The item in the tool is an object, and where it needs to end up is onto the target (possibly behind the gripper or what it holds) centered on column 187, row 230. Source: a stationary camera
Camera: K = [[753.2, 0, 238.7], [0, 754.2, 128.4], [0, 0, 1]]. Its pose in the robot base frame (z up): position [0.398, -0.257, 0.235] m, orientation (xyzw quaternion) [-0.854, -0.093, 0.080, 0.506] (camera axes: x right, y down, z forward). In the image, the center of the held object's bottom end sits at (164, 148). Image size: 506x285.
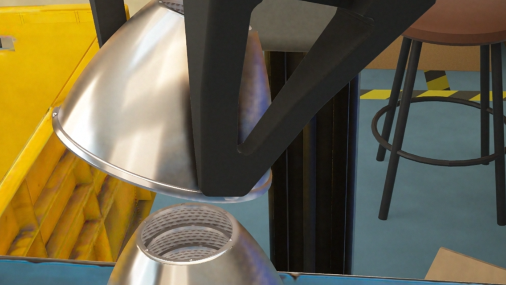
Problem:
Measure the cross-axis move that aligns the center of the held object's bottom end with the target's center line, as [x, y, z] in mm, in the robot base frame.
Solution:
[10.3, -13.8, 0.0]

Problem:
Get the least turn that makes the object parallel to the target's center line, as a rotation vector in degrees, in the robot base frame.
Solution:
[15, -18, 0]

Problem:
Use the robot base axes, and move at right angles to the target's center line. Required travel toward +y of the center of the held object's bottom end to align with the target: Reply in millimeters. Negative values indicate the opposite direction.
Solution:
-13.8

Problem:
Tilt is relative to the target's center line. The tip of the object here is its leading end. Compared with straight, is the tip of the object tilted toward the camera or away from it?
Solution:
The tip is tilted 8.0° toward the camera.

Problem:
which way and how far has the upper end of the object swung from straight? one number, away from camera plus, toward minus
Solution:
+8.0°

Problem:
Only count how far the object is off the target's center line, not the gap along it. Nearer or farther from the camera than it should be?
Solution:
farther

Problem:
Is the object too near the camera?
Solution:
No
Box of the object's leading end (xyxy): [51, 102, 270, 203]
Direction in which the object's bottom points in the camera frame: [-0.31, 0.91, 0.29]
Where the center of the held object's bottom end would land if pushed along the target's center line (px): (169, 202)
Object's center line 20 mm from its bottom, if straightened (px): (158, 91)
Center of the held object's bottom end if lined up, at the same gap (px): (181, 173)
